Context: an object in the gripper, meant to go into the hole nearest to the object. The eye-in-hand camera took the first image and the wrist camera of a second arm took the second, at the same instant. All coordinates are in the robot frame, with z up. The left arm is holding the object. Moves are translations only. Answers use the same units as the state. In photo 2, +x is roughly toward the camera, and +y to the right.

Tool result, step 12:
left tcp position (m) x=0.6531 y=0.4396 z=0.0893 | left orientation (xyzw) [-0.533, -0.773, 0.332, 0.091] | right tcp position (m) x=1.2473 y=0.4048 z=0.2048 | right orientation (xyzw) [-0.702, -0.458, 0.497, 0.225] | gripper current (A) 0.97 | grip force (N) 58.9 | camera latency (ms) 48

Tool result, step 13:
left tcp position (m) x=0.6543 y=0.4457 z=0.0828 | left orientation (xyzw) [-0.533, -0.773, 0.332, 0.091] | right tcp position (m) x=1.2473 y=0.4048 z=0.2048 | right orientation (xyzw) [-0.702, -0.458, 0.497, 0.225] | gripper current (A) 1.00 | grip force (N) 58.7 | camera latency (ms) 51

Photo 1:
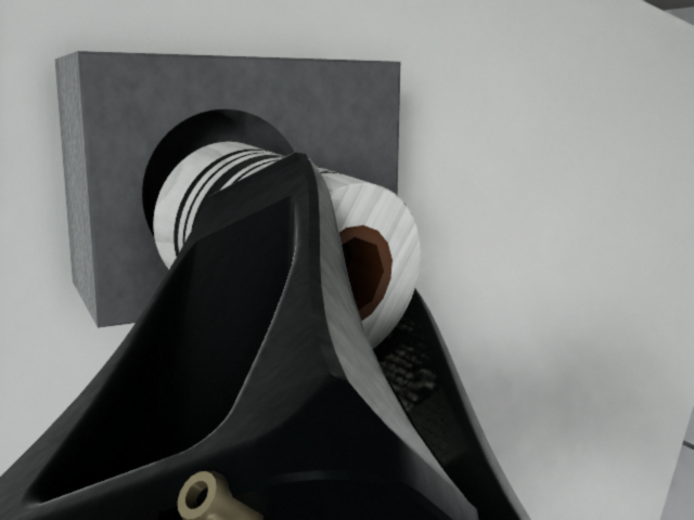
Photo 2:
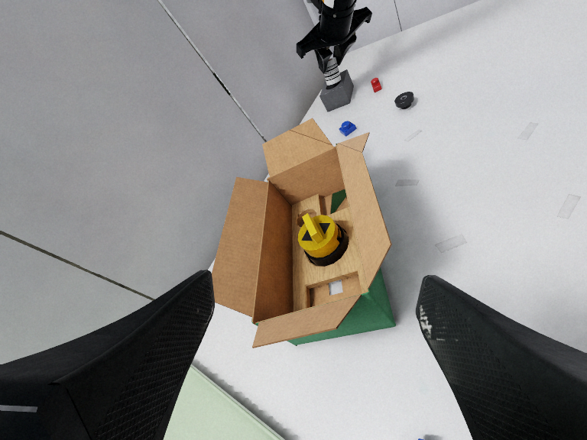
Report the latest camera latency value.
51 ms
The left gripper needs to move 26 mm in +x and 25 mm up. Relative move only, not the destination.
x=0.0260 y=0.0000 z=0.0250
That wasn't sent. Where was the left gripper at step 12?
x=0.6531 y=0.4396 z=0.0893
